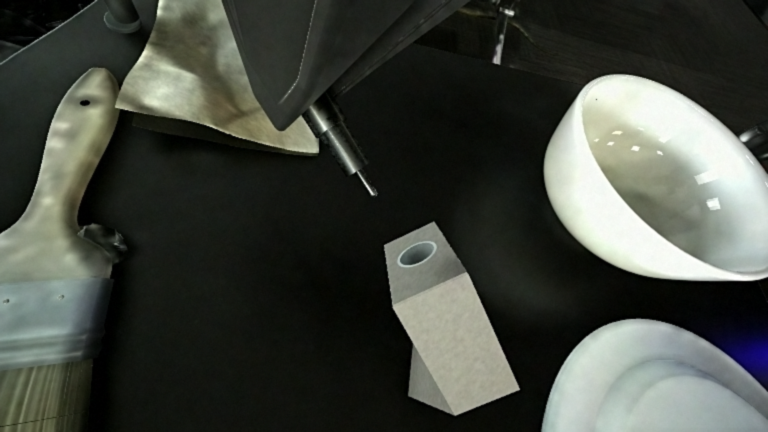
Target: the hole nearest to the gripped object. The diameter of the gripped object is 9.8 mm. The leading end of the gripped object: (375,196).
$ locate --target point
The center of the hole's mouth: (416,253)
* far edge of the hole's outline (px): (412,246)
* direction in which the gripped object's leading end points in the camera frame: [0.52, 0.82, 0.24]
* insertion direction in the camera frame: [0.44, 0.84, 0.32]
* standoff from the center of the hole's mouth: 26 mm
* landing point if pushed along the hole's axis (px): (412,269)
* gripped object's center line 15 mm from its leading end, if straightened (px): (350,149)

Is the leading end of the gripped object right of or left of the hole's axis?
left

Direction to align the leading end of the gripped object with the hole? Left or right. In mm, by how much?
3 mm right

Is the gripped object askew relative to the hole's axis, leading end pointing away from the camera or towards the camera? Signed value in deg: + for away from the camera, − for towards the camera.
-4

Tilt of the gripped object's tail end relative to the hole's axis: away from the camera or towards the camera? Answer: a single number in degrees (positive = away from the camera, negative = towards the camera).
4

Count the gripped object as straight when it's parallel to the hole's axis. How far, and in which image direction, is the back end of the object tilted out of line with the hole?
5° to the left

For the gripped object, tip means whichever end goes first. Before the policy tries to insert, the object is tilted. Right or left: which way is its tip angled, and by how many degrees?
Right, 5 degrees

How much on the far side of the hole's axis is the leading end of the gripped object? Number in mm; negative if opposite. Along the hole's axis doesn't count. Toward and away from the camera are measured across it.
-8

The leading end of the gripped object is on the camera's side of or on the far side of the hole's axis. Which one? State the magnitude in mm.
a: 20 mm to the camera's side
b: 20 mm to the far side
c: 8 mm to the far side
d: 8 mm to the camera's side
d
